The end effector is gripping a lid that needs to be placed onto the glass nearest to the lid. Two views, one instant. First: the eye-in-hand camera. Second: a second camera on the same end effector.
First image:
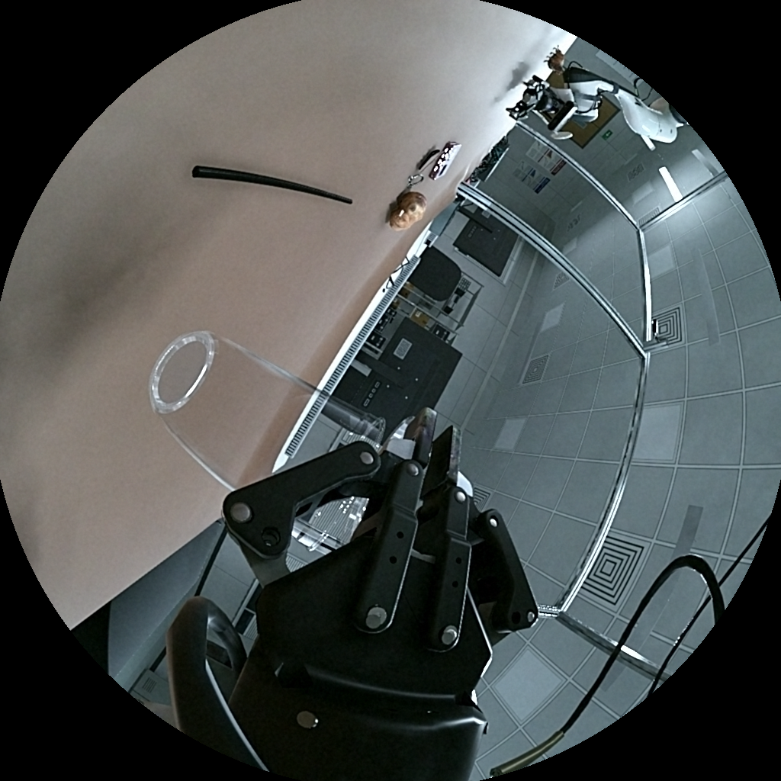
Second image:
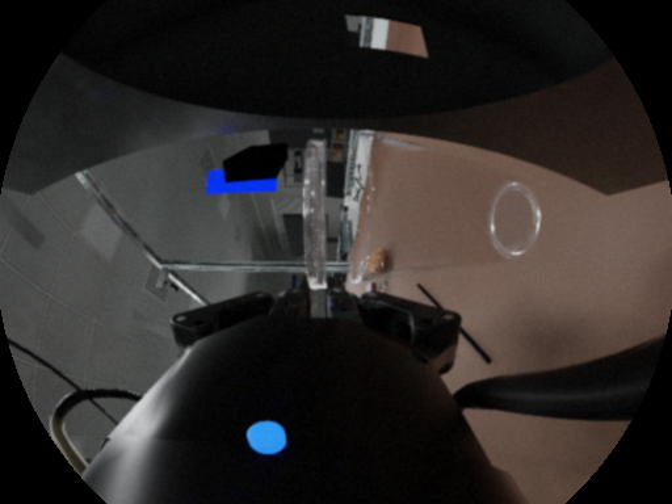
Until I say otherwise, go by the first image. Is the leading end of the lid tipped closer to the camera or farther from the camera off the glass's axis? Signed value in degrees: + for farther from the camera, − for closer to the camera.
1

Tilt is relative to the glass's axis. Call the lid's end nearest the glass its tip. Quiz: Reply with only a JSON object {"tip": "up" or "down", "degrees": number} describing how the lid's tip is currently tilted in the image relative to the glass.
{"tip": "down", "degrees": 2}

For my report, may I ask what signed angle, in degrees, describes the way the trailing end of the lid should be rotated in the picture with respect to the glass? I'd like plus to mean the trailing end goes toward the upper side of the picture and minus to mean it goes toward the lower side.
-2°
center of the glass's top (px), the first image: (345, 484)
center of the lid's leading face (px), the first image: (375, 482)
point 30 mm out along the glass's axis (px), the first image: (385, 505)
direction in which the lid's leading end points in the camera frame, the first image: [-0.86, -0.50, -0.09]
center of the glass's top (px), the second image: (352, 206)
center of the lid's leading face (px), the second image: (326, 213)
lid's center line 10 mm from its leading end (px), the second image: (312, 213)
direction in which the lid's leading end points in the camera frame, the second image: [1.00, -0.02, 0.04]
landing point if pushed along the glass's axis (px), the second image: (351, 214)
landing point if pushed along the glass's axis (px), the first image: (353, 470)
